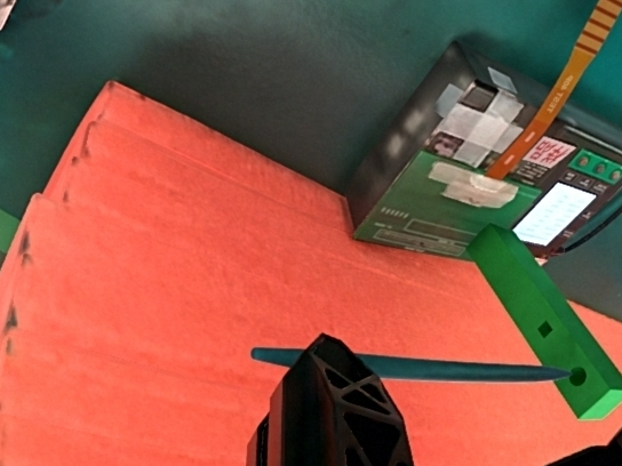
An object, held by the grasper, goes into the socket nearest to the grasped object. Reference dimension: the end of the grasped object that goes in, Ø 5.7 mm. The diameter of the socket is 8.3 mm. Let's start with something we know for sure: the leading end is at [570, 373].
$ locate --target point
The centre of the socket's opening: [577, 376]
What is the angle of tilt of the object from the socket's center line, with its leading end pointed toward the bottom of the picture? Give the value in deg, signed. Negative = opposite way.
-3
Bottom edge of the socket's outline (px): [576, 386]
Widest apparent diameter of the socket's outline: 20 px
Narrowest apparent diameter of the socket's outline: 17 px
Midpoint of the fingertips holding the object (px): [312, 354]
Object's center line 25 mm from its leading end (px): [533, 373]
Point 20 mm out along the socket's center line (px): [550, 373]
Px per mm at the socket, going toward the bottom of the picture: 2.4
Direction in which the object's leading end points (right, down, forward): [0.74, 0.30, 0.61]
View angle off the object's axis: 33 degrees
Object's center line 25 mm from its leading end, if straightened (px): [534, 370]
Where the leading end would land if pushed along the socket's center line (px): [577, 374]
